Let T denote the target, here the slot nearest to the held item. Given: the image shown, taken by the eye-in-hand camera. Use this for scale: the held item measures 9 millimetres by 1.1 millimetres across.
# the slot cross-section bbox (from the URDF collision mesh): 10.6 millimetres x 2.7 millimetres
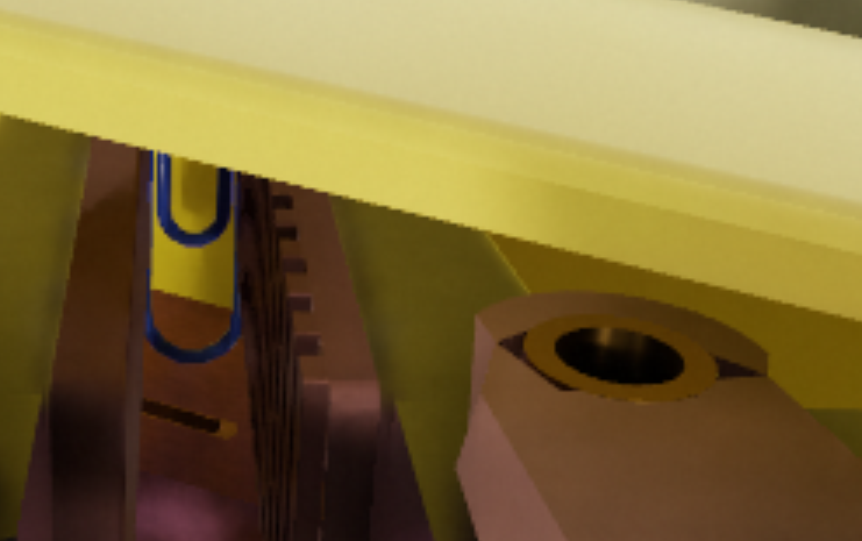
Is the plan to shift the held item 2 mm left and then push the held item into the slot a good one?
No. Swing the held item's rear end 10° right and 11° towards the camera, pivoting on its leading end. Roll it 11° clockwise, as seen from its rear end. Then make that move, and push it straight in.

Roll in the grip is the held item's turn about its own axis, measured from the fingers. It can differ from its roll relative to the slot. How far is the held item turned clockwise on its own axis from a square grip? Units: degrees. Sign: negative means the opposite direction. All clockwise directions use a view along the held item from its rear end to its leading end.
4
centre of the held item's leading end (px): (191, 363)
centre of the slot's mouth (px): (159, 410)
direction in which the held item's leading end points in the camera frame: [-0.01, 0.99, 0.10]
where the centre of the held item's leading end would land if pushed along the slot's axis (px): (180, 415)
